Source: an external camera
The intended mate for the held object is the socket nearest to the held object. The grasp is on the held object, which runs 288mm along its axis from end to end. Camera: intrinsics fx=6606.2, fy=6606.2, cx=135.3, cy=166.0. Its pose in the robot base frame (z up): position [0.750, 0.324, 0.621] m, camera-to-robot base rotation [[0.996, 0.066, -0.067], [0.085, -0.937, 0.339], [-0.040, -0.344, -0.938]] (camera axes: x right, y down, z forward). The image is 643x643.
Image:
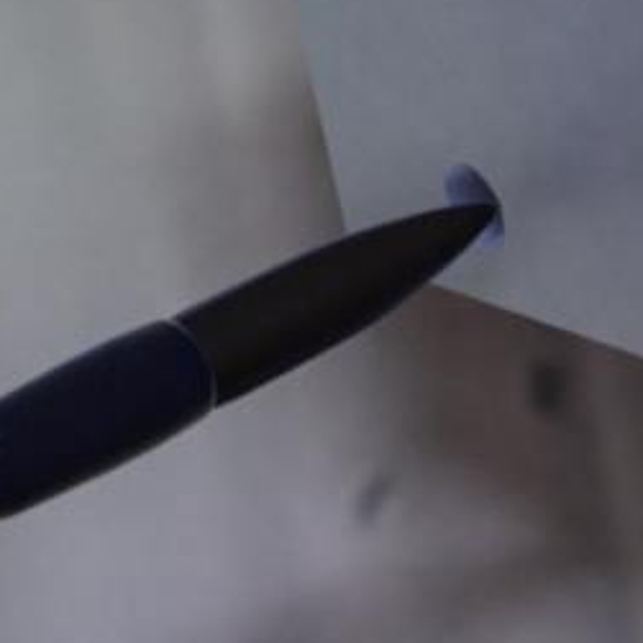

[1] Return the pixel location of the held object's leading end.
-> [499, 205]
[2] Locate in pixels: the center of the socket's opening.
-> [474, 207]
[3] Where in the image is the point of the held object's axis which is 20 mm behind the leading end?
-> [322, 296]
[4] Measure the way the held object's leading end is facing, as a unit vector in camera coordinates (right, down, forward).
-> [0.79, -0.39, 0.46]
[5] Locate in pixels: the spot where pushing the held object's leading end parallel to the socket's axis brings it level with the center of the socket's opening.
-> [512, 199]
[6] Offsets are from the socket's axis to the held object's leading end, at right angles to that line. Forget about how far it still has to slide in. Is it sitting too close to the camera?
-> Yes
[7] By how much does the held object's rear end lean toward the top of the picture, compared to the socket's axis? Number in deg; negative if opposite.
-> -1
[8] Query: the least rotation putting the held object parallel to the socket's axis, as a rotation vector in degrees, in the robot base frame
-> [0, 0, -1]
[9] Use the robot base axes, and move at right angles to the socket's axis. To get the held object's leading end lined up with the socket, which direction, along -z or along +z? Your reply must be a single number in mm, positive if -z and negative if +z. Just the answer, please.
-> 5.6
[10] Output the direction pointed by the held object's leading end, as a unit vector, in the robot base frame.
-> [0.73, 0.59, -0.33]
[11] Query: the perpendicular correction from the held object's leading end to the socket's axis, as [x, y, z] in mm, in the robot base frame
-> [-3.3, 1.0, -5.6]
